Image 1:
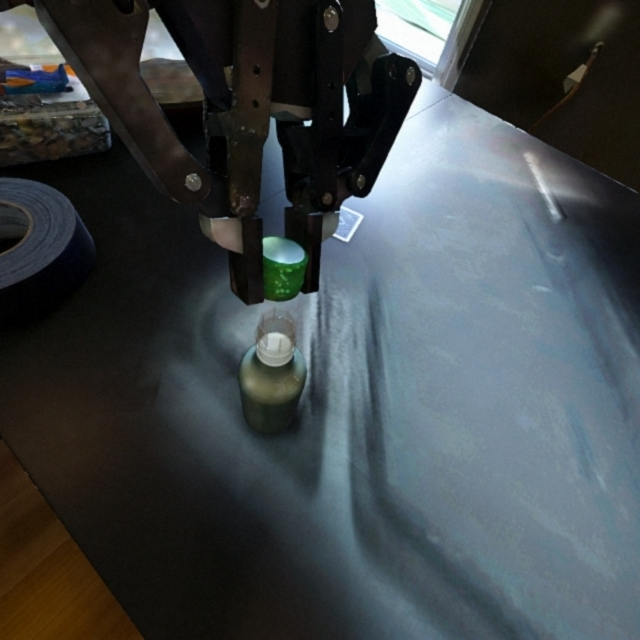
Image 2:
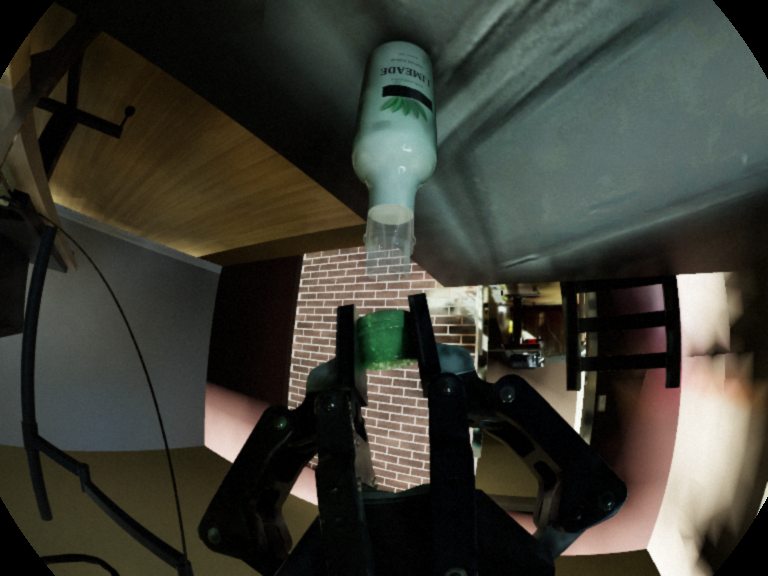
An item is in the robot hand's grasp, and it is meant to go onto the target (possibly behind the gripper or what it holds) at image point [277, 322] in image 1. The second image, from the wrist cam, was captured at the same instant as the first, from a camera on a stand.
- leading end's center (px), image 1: (274, 284)
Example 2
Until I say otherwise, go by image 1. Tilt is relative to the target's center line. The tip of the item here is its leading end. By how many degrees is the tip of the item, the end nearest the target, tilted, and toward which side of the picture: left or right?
6° to the left
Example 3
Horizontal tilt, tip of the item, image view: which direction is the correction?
Right
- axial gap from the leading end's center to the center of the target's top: 21.8 mm
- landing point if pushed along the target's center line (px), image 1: (272, 309)
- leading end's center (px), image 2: (384, 320)
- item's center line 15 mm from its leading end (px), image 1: (279, 258)
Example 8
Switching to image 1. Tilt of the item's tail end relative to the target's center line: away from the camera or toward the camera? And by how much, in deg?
away, 15°
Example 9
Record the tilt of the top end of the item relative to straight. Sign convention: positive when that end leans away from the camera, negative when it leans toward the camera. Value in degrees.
15°
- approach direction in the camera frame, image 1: [-0.16, 0.52, 0.84]
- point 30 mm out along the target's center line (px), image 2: (383, 340)
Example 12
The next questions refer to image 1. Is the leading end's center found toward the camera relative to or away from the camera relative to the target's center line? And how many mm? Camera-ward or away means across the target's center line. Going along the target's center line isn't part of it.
away, 7.9 mm
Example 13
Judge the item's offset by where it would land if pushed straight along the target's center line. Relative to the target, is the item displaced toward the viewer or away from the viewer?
Away from the viewer
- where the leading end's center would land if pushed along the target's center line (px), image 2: (387, 270)
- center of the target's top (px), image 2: (387, 275)
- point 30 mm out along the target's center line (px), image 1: (281, 288)
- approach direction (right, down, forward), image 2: [0.06, -0.97, 0.22]
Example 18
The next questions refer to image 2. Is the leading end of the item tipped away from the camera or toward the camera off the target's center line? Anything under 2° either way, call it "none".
away
